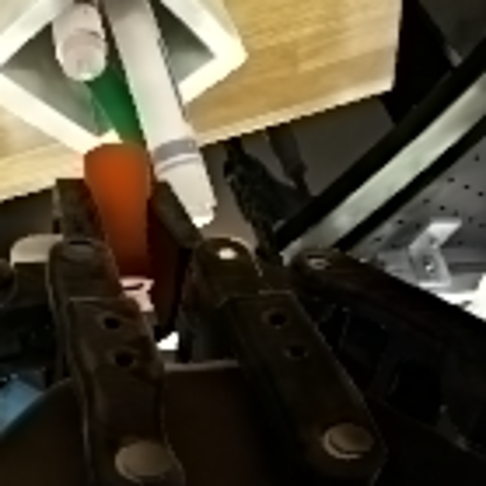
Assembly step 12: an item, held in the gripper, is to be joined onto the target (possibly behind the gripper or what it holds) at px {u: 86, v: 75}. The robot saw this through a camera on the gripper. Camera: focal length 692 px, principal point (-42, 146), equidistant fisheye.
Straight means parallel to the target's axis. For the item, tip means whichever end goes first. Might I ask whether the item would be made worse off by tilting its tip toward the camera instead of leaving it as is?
Yes
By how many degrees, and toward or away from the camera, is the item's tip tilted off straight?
12 degrees, toward the camera.
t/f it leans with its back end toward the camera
false
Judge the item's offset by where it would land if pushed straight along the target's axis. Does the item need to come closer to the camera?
Yes.
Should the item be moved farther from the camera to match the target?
No
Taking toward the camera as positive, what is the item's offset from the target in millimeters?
-2.5 mm
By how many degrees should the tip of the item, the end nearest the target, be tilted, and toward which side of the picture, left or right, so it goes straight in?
7° to the left
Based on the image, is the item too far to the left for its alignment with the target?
No
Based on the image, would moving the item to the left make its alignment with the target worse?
No
